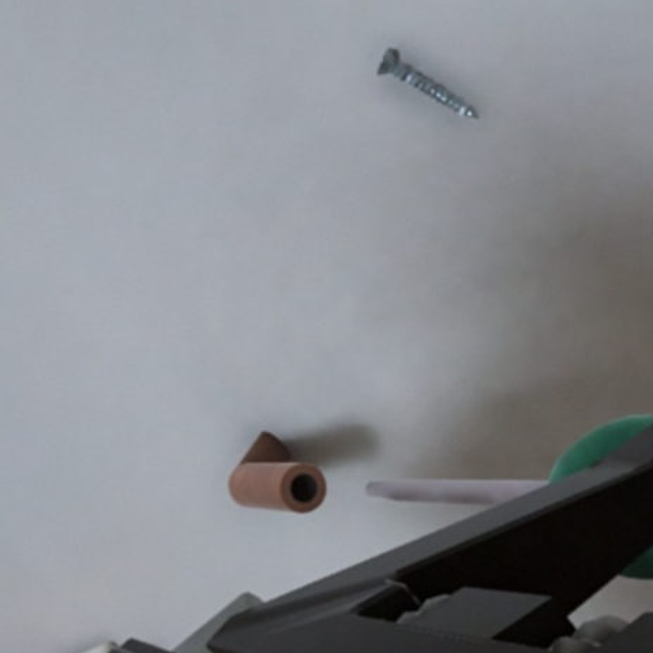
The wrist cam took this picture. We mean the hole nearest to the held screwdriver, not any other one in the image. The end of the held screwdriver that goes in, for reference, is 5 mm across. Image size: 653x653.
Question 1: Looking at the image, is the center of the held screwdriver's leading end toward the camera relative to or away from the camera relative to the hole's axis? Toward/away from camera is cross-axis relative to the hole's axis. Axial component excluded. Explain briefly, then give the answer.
Leading end at (366, 489), hole at (303, 488)
Gap along the axis ≈ 43.4 mm
Pushed straight in, it lands at (291, 485)
Its miss has a component of 12.6 px toward the camera
Scale that way ≈ 3.35 px/mm
Offset = 12.6 / 3.35 = 3.8 mm
So: Toward
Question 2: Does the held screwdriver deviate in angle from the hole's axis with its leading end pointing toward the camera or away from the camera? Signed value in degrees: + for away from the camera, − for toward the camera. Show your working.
Leading end at (366, 489)
50 mm back along its center line: (491, 492)
If it were straight, that would be at (489, 495)
The difference has a component of 1.5 px away from the camera
At about 4.1 px/mm, that's 1.5 / 4.1 = 0.4 mm
Its back end leans asin(0.4 / 50) = 0° that way
So: 0
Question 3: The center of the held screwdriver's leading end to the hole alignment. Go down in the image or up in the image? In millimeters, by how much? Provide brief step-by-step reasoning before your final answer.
Leading end at (366, 489), hole at (303, 488)
Gap along the axis ≈ 43.4 mm
Pushed straight in, it lands at (291, 485)
Its miss has a component of 2.3 px up in the image
Scale that way ≈ 3.56 px/mm
Offset = 2.3 / 3.56 = 0.6 mm
So: Down, 0.6 mm
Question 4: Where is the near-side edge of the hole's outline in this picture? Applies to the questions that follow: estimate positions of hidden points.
(290, 487)
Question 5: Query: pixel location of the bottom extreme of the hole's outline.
(303, 502)
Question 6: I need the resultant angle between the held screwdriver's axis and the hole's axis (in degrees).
1°
